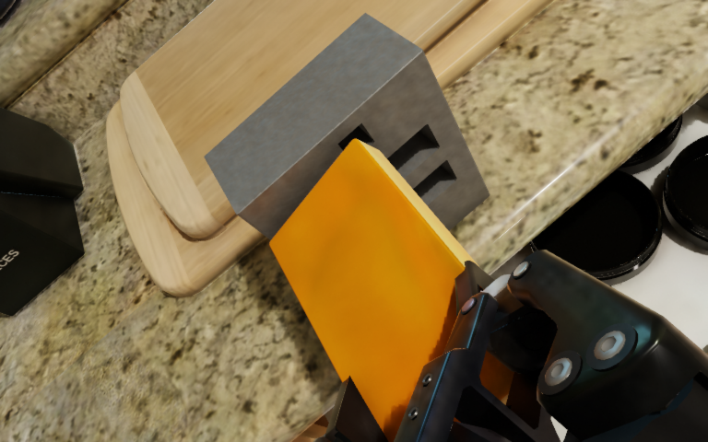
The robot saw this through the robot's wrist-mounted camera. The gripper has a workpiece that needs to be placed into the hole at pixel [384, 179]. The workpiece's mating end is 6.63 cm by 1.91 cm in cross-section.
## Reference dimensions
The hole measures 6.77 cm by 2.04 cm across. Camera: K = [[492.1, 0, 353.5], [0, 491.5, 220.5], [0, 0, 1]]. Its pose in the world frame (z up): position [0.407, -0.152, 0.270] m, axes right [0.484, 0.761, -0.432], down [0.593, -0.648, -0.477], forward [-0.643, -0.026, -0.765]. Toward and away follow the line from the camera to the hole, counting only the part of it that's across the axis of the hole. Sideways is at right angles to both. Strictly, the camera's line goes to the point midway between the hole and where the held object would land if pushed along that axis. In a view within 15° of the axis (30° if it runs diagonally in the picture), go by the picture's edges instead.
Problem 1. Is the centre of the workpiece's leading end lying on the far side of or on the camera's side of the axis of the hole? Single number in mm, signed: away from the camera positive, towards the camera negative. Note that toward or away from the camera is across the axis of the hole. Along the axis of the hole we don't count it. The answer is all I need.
-28.3
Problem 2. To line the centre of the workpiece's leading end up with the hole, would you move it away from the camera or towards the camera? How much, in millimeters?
28.3 mm away
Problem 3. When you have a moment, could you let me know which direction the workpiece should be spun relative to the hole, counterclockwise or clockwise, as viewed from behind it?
Clockwise
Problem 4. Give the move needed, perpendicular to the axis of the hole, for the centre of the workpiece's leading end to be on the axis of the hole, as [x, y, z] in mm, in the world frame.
[0.0, 28.8, -27.6]
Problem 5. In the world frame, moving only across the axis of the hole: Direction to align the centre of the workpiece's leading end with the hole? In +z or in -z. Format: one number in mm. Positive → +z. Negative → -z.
-27.6
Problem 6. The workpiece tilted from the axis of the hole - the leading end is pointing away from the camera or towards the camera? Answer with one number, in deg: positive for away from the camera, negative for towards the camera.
-7
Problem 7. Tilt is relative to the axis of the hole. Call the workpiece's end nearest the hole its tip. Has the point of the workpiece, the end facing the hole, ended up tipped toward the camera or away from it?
Toward the camera
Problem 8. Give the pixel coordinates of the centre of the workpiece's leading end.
(322, 196)
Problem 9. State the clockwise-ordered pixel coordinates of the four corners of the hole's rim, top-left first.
(325, 212), (427, 123), (440, 147), (343, 231)
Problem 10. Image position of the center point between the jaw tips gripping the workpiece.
(422, 333)
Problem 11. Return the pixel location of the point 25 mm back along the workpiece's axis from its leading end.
(348, 233)
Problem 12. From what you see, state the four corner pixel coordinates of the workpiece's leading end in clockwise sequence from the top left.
(353, 136), (379, 149), (295, 247), (267, 241)
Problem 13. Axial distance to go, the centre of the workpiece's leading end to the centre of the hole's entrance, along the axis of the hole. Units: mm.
7.5 mm
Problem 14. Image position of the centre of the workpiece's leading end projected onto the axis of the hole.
(392, 187)
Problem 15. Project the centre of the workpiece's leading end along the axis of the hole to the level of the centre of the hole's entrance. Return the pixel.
(315, 187)
